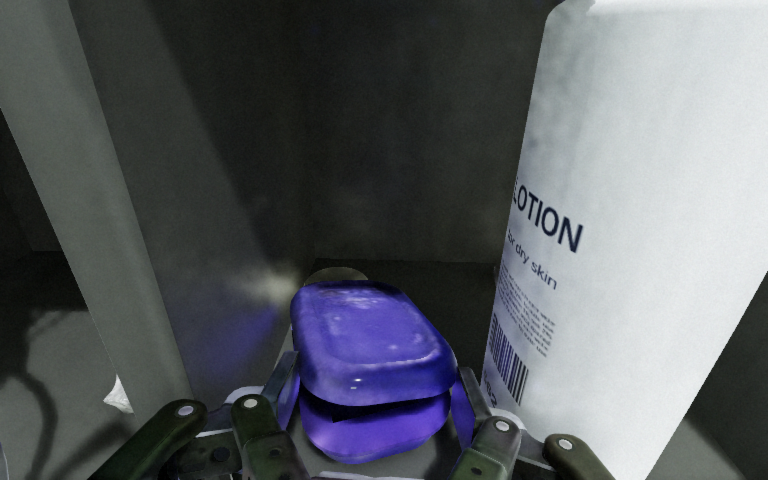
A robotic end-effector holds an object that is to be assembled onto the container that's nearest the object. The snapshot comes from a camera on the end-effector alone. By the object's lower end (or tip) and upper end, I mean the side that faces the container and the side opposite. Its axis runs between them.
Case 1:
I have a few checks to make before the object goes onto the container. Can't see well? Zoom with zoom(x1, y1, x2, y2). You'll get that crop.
zoom(210, 120, 570, 480)
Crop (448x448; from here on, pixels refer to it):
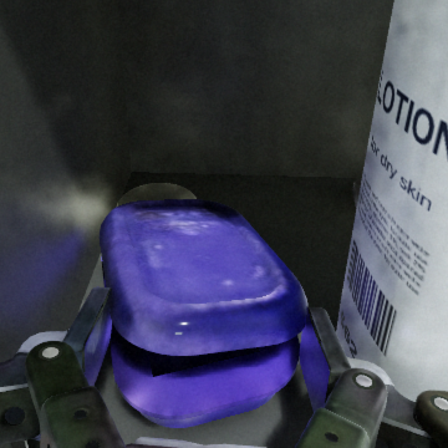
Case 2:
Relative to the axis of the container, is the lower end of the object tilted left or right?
left
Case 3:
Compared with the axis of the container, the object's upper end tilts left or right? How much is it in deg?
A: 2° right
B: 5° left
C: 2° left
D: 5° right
D
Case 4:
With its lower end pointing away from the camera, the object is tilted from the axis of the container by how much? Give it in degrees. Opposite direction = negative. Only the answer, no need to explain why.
-13
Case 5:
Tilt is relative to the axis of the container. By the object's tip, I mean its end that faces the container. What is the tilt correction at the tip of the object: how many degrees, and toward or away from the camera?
13° away from the camera
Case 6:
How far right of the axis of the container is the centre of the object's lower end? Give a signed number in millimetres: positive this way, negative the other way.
1
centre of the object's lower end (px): [191, 265]
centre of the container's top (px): [190, 291]
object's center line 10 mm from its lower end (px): [192, 244]
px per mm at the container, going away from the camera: 1.7
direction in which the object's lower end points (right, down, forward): [-0.09, 0.96, 0.25]
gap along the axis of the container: 15 mm
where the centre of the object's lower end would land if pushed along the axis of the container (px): [191, 291]
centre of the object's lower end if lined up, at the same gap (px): [189, 264]
